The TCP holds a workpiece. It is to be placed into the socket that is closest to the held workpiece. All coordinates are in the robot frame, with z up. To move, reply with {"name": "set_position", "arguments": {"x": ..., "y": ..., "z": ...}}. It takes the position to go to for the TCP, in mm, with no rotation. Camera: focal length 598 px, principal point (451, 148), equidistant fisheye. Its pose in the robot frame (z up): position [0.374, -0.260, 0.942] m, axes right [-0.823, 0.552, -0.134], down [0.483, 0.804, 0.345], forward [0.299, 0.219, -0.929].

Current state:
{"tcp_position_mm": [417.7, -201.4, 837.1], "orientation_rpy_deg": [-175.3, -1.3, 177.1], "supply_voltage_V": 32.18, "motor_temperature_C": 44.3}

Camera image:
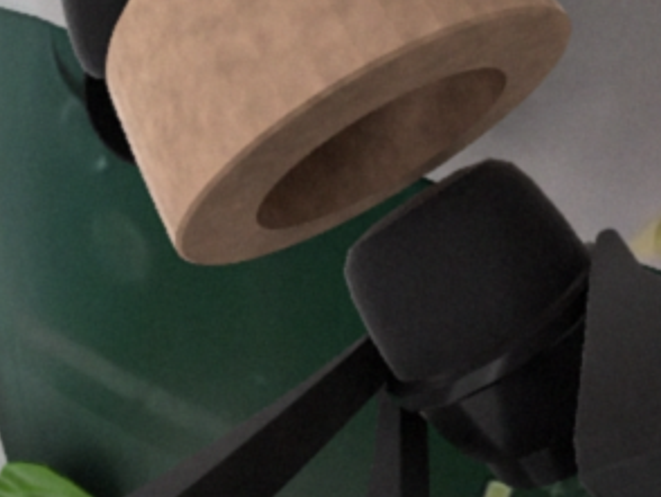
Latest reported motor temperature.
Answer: 44.3 C
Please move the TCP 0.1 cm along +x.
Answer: {"name": "set_position", "arguments": {"x": 418.7, "y": -201.4, "z": 837.1}}
